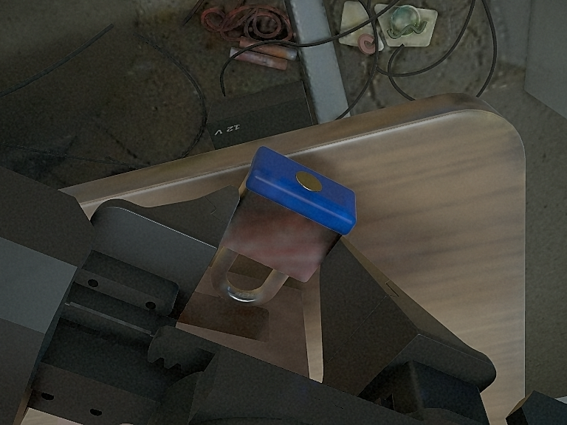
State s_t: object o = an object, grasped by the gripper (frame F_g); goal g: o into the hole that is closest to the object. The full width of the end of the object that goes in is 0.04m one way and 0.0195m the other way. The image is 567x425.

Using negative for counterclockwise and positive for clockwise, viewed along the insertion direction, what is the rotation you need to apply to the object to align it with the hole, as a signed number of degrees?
-5.0°
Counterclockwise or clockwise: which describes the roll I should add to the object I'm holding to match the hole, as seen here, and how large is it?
Counterclockwise, 5.0°.
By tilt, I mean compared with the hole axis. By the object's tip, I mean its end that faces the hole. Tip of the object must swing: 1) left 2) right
2
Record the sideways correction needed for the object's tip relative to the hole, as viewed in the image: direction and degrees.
Right, 8.9°
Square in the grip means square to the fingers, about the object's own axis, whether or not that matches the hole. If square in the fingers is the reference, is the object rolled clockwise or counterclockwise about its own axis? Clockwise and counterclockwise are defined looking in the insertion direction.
clockwise
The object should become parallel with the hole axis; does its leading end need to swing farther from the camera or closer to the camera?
closer
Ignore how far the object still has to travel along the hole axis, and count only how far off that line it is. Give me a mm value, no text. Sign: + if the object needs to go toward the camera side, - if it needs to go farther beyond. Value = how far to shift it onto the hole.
5
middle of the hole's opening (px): [223, 314]
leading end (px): [230, 300]
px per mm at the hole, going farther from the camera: 1.6
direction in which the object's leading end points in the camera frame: [-0.46, 0.71, 0.54]
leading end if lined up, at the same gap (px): [226, 306]
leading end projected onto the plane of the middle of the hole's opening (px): [227, 308]
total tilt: 10.3°
